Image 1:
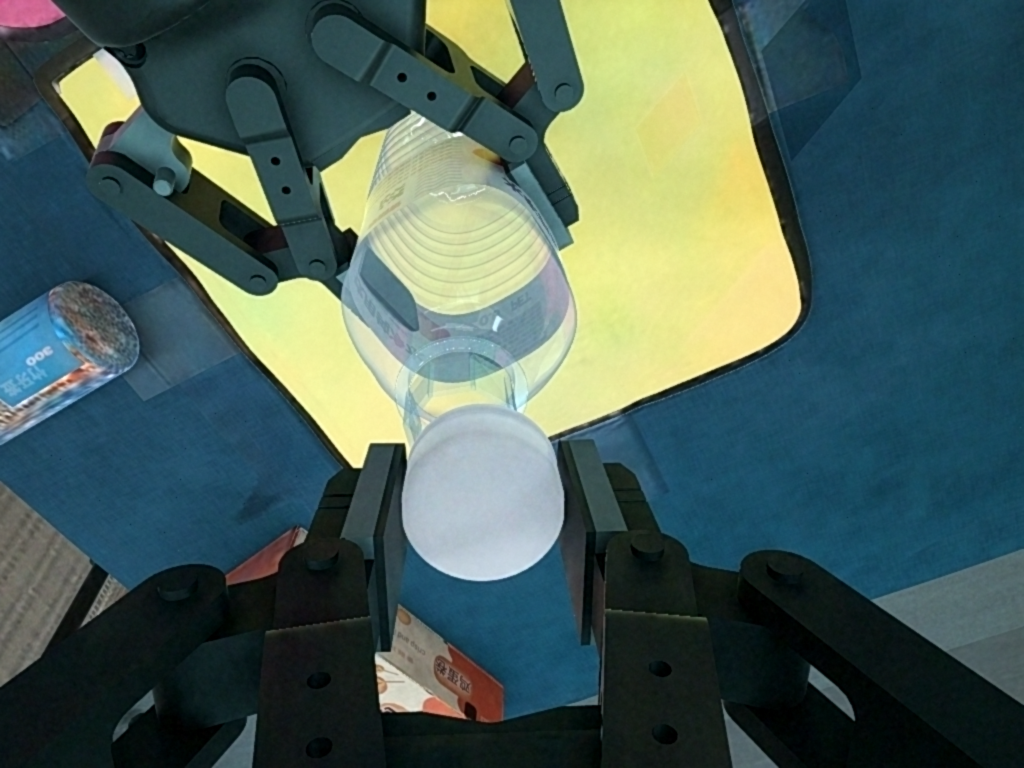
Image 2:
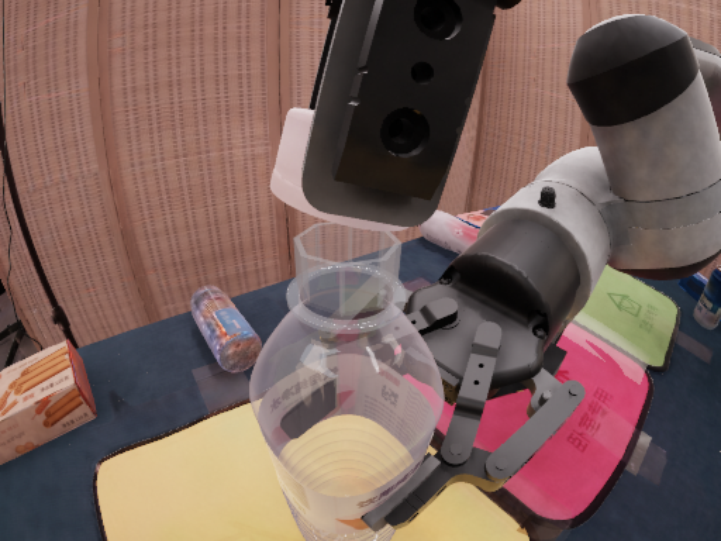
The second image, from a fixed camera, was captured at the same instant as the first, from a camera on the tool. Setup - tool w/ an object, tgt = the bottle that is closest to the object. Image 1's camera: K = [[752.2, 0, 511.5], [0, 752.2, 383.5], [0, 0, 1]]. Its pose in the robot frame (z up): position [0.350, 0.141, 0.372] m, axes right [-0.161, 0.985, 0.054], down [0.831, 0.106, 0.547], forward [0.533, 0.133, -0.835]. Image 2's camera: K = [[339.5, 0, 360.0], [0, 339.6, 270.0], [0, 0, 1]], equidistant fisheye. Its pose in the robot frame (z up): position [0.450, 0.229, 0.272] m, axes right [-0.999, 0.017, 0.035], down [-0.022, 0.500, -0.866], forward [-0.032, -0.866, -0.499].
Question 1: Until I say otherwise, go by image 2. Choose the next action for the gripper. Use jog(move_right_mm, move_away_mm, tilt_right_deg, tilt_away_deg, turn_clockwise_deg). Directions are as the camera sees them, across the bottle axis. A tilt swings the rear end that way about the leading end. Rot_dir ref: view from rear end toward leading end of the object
jog(1.3, 4.3, -14, -2, 0)
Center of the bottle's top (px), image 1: x=462, y=434
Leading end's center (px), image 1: x=482, y=473
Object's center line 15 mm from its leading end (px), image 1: x=483, y=507
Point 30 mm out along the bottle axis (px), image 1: x=462, y=529
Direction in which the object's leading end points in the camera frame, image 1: [-0.05, -0.32, 0.95]
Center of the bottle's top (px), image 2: x=347, y=239
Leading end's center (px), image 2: x=342, y=199
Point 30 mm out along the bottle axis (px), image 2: x=350, y=114
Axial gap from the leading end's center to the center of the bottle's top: 11.6 mm
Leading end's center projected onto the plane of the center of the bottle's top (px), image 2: x=341, y=247
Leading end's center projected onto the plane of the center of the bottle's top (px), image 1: x=481, y=440
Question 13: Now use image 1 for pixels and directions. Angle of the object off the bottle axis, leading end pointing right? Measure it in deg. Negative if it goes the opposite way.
0
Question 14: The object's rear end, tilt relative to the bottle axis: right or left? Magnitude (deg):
0°
